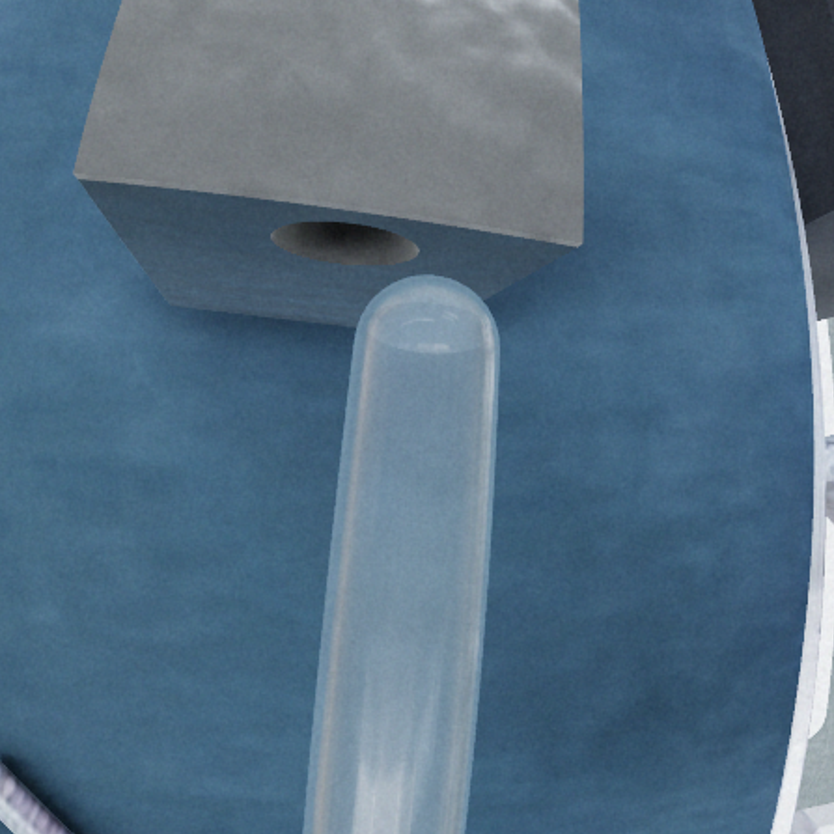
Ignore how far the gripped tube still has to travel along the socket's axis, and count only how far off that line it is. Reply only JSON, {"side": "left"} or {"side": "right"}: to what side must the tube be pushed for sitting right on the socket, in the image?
{"side": "left"}
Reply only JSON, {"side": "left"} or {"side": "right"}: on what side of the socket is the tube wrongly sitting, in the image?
{"side": "right"}
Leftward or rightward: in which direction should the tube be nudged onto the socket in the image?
Leftward
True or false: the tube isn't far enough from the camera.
False
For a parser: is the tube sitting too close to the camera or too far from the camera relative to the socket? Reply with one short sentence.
It is too far from the camera.
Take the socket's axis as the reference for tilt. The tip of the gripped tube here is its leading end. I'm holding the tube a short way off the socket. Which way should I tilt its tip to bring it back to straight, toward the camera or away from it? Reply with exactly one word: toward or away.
toward
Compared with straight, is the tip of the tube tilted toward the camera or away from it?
The tip is tilted 13° away from the camera.
